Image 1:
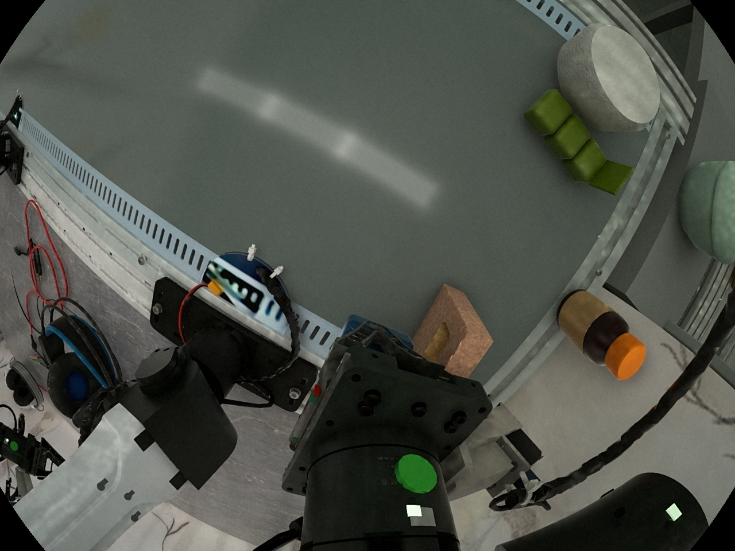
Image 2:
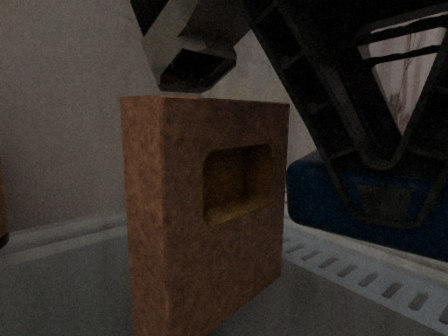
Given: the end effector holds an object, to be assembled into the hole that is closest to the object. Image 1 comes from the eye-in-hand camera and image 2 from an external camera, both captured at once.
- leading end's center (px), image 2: (306, 178)
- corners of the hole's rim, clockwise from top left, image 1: (444, 319), (451, 336), (422, 379), (419, 359)
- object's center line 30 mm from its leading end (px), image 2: (400, 191)
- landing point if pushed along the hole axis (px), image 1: (422, 368)

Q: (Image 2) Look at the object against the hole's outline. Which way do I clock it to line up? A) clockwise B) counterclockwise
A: A

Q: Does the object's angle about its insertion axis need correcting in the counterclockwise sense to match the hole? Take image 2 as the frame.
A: No.
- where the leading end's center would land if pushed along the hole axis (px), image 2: (269, 172)
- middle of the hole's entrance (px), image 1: (434, 349)

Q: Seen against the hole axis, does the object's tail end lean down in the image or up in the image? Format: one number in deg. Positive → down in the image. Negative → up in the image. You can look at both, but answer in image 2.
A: -1
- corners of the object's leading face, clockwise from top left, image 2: (281, 166), (324, 142), (325, 187), (284, 220)

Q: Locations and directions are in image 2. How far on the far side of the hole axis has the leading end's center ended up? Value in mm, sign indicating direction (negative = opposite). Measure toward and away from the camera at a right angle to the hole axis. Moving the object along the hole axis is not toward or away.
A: 17.3

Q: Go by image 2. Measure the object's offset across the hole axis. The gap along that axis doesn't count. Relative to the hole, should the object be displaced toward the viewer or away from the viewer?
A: Toward the viewer
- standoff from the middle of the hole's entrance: 15.6 mm
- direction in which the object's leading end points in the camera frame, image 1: [0.92, 0.39, 0.11]
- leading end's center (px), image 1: (403, 361)
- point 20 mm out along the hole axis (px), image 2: (293, 191)

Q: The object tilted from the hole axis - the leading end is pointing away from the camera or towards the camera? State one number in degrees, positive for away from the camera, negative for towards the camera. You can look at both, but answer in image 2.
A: 1
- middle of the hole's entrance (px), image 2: (242, 181)

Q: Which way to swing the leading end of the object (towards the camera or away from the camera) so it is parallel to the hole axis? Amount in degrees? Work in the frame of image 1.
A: towards, 1°
